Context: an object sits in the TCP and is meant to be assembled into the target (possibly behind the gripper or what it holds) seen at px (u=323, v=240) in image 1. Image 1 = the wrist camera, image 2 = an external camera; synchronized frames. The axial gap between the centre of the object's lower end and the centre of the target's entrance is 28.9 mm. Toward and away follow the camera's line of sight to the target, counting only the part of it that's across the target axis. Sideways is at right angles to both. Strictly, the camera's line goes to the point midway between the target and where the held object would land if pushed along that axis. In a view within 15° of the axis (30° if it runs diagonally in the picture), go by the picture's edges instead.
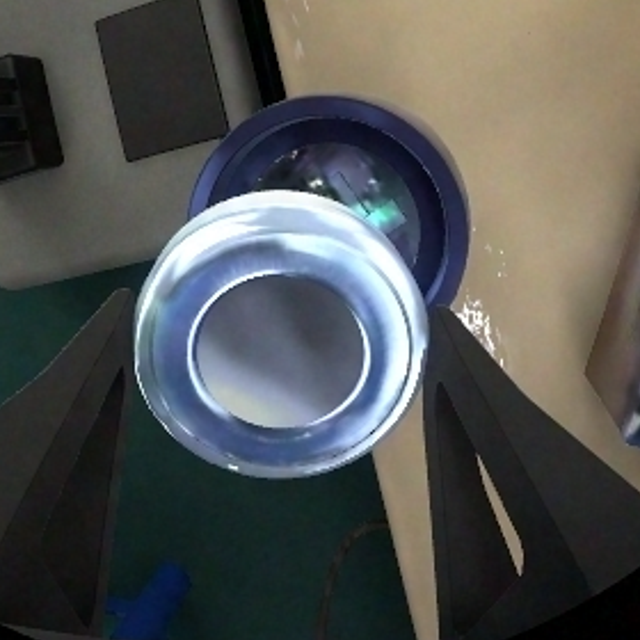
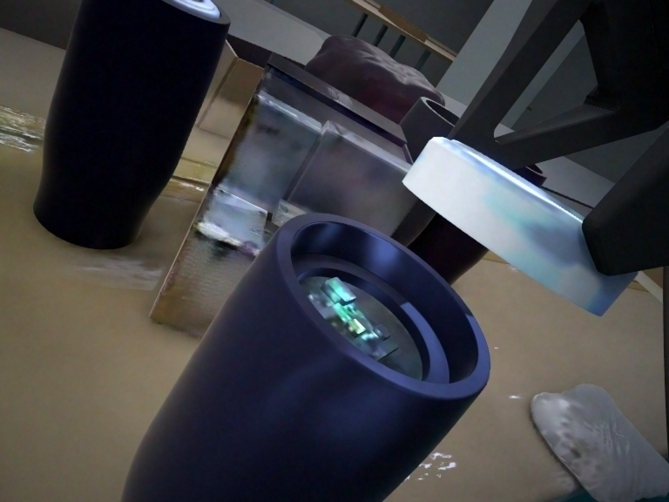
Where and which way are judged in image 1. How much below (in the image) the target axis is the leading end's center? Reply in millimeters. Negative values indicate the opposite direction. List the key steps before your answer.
Leading end at (280, 328), target at (323, 240)
Gap along the axis ≈ 28.9 mm
Pushed straight in, it lands at (301, 295)
Its miss has a component of 55.7 px toward the bottom of the picture
Scale that way ≈ 3.9 px/mm
Offset = 55.7 / 3.9 = 14.3 mm
So: 14.3

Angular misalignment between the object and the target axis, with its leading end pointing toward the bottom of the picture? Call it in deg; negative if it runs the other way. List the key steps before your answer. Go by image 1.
Leading end at (280, 328)
10 mm back along its center line: (280, 346)
If it were straight, that would be at (270, 342)
The difference has a component of 4.7 px toward the bottom of the picture
At about 4.72 px/mm, that's 4.7 / 4.72 = 1.0 mm
Its rear end leans asin(1.0 / 10) = 6° that way, so its leading end points toward the top of the picture
So: -6
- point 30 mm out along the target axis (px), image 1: (305, 264)
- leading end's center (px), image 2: (497, 243)
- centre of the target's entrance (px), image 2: (388, 292)
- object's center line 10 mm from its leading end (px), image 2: (520, 211)
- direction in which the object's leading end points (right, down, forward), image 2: [-0.53, 0.81, 0.26]
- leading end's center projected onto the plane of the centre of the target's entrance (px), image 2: (432, 317)

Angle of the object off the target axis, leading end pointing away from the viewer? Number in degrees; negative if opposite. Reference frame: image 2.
-12

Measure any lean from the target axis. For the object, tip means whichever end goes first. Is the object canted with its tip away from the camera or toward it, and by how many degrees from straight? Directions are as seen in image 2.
Tip toward the camera, 12°
